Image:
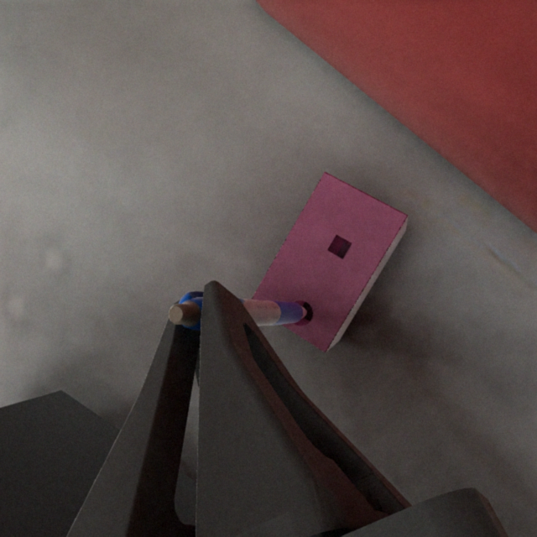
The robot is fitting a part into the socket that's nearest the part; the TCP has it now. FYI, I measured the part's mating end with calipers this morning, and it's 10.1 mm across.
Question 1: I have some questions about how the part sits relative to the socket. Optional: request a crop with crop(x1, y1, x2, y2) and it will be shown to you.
crop(250, 270, 350, 370)
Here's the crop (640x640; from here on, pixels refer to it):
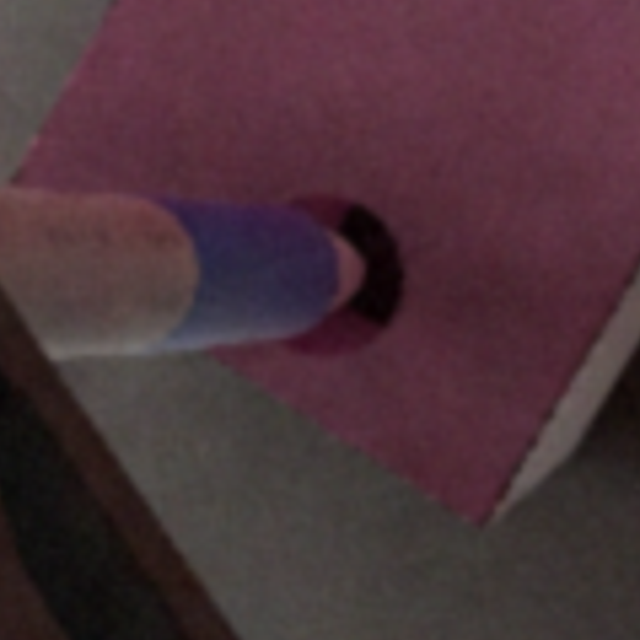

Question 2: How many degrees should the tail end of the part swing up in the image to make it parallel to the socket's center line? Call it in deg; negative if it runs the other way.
-3

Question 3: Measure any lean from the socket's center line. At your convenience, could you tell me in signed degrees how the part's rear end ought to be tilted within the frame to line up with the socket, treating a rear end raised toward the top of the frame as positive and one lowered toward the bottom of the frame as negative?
-3°
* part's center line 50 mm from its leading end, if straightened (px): (192, 304)

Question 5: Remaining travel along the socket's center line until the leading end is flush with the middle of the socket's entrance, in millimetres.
Hard to tell from nearly end-on: roughly 0 to 16 mm. A look from the side would help.
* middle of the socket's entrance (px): (322, 275)

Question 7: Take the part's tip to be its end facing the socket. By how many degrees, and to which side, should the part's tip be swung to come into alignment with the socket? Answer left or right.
2 degrees, left

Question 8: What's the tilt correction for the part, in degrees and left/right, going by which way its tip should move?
2° left

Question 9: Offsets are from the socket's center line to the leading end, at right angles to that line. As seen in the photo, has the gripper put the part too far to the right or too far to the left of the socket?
It has put it too far to the right.

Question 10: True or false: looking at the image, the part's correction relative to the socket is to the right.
False
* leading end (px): (339, 270)
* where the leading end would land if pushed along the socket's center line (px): (346, 268)
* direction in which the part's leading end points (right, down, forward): [0.30, 0.09, 0.95]
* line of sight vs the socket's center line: 12 degrees
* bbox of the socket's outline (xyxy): [243, 194, 402, 357]
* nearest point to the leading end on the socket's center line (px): (314, 277)
